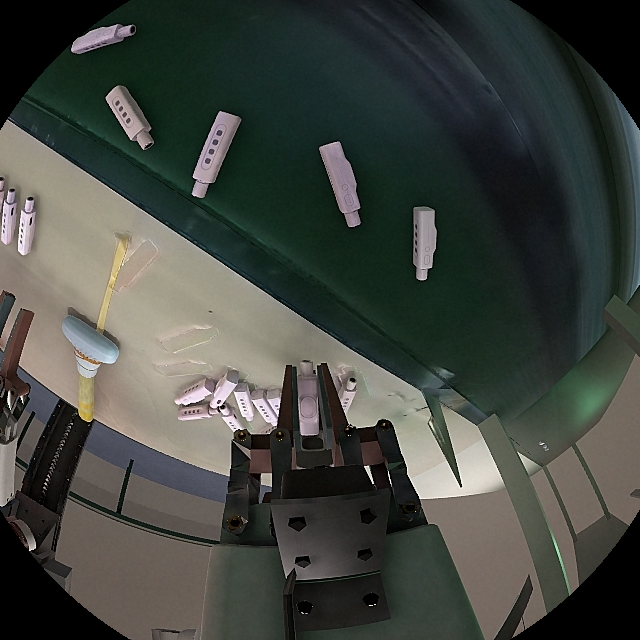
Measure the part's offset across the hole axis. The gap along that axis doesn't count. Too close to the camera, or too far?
Too far.

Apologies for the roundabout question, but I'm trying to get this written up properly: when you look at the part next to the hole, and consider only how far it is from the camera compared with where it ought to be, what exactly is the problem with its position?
It's too far from the camera

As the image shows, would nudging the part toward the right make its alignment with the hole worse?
No

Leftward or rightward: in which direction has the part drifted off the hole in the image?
Leftward

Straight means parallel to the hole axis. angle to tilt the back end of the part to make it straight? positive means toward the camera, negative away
+28.7°

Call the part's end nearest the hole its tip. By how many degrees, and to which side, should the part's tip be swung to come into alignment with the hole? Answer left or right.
1.6 degrees, left

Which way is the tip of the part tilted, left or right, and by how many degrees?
Right, 1.6 degrees

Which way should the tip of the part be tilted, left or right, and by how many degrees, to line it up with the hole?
Left, 1.6 degrees
